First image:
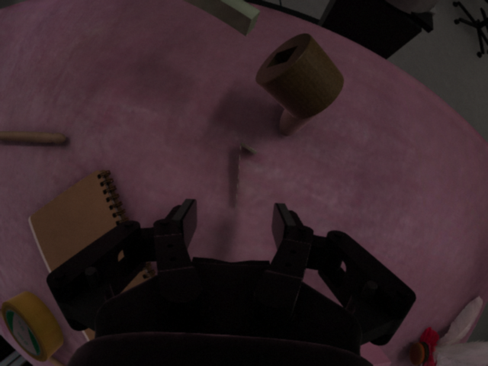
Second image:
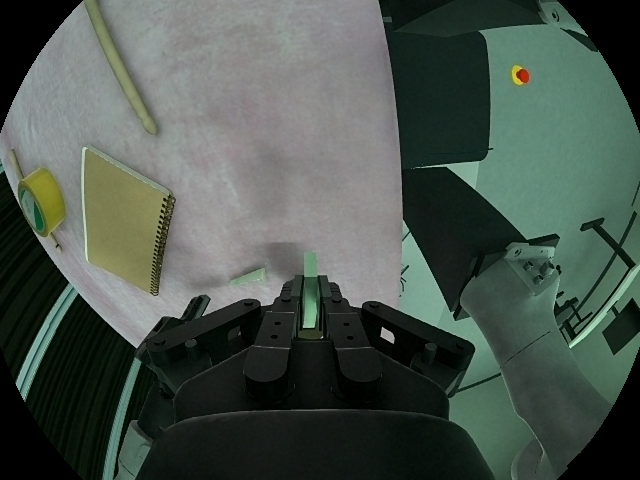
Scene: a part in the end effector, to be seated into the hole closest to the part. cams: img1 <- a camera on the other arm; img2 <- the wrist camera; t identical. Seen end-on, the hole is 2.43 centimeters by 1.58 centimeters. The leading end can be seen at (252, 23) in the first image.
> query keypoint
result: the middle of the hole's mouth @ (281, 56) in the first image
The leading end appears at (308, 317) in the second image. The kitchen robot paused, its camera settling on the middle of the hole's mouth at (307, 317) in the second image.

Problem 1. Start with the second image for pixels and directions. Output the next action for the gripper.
Swing the part's back end 21.0° down in the image, pivoting on its leading end. Shift the part 3 mm up in the image. Then push it straight in.
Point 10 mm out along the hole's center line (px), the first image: (271, 46)
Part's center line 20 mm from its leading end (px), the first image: (226, 8)
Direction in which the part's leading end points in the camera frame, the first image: [0.82, 0.55, 0.17]
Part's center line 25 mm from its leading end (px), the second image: (308, 304)
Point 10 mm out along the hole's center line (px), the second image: (306, 316)
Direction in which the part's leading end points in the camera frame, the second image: [-0.06, 0.70, 0.71]
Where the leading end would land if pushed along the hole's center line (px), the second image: (308, 320)
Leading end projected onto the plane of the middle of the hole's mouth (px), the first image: (285, 54)

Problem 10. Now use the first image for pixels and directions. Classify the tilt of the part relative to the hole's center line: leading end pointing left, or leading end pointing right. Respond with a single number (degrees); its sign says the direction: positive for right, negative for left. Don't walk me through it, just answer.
10.2

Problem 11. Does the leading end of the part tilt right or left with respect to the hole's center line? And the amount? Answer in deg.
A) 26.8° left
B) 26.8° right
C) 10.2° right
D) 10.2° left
C
